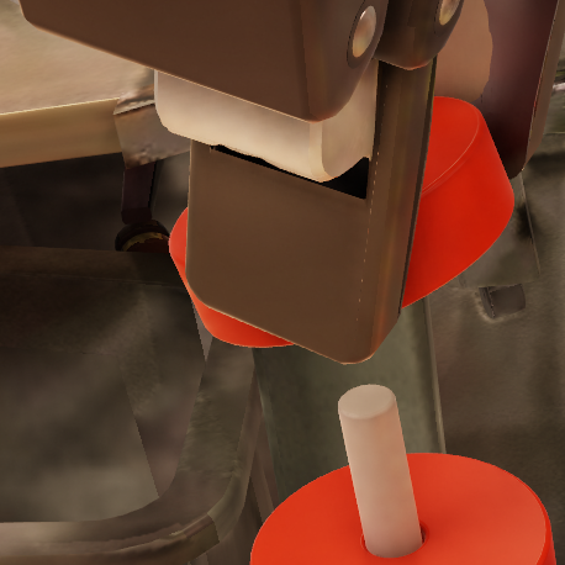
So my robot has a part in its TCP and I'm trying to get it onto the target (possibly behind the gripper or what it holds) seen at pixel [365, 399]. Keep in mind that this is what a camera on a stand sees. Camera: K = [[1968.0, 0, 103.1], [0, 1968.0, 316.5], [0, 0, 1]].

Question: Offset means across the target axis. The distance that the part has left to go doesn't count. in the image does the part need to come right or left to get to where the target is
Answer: left

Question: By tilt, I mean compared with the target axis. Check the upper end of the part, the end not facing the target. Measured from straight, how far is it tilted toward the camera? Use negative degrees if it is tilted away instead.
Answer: -6.9°

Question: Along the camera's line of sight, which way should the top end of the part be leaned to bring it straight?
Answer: Toward the camera

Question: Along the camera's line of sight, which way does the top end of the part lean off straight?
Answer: Away from the camera

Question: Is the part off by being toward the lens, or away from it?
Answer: Toward the lens, 3 mm.

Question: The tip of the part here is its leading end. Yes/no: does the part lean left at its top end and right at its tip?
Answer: yes

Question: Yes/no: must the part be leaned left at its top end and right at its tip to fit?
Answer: no
